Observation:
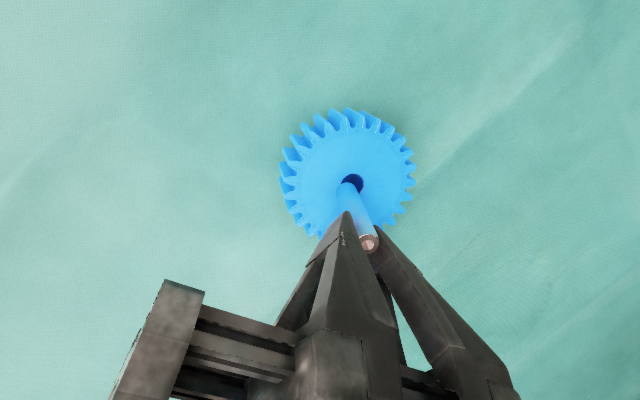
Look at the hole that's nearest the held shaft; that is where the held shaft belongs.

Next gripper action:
Swing the held shaft's tail end 4° right and 7° toward the top of the picture, pivoting on its leading end. Shift the held shaft 6 mm right and 1 mm toward the top of the picture. Then push it straight in.
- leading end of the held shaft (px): (345, 191)
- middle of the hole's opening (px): (352, 185)
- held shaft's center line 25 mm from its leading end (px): (355, 215)
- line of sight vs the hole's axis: 27°
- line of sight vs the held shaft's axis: 31°
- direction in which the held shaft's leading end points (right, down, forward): [-0.13, -0.50, 0.86]
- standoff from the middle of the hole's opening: 6 mm
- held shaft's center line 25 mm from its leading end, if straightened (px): (359, 209)
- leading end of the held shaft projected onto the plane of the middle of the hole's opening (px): (342, 187)
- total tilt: 9°
